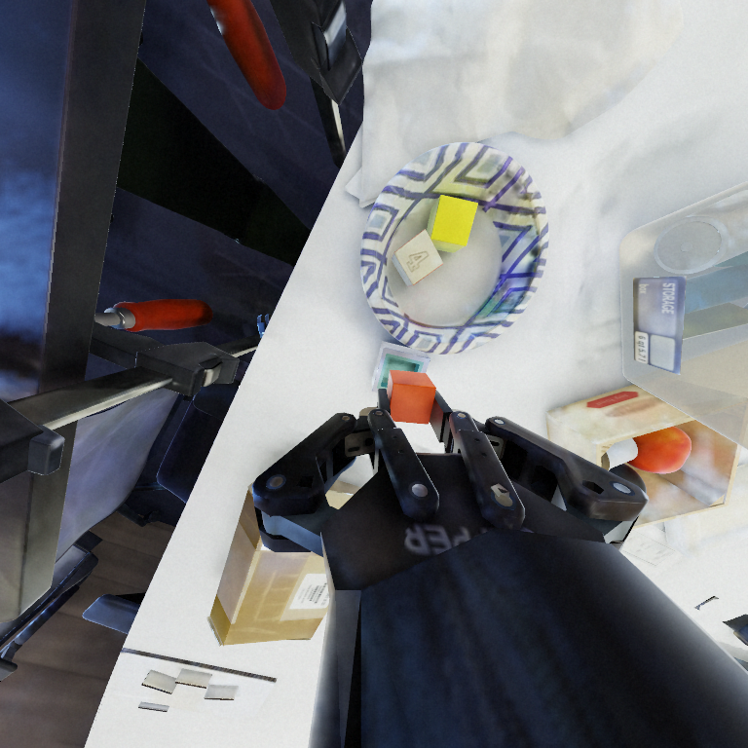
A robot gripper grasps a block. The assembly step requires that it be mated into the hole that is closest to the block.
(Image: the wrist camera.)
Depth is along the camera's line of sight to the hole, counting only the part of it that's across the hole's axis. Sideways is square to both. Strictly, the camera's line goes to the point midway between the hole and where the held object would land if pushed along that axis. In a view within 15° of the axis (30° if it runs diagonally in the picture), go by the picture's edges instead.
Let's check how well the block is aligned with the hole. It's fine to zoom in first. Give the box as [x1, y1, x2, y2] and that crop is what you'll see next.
[340, 360, 440, 460]
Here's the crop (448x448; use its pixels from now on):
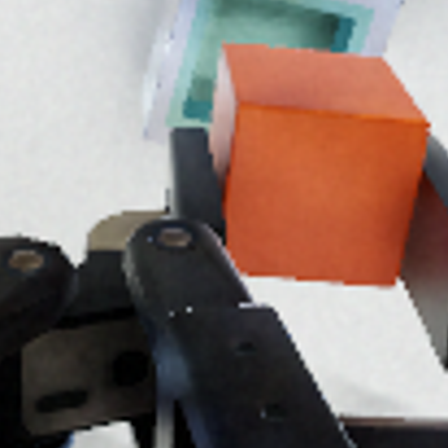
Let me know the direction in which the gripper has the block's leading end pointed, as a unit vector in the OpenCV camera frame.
[-0.01, -0.32, 0.95]
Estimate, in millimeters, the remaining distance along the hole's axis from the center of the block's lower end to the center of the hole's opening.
Unclear from this far: probably 24 to 46 mm. A closer look would settle it.
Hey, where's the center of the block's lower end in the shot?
(291, 124)
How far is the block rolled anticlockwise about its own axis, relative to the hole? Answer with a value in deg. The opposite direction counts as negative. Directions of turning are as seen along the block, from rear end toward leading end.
8
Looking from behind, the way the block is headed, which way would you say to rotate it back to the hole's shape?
Clockwise.
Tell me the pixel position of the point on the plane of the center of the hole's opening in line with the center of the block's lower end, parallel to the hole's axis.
(270, 67)
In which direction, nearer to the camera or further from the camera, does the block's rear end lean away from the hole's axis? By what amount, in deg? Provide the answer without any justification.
0°
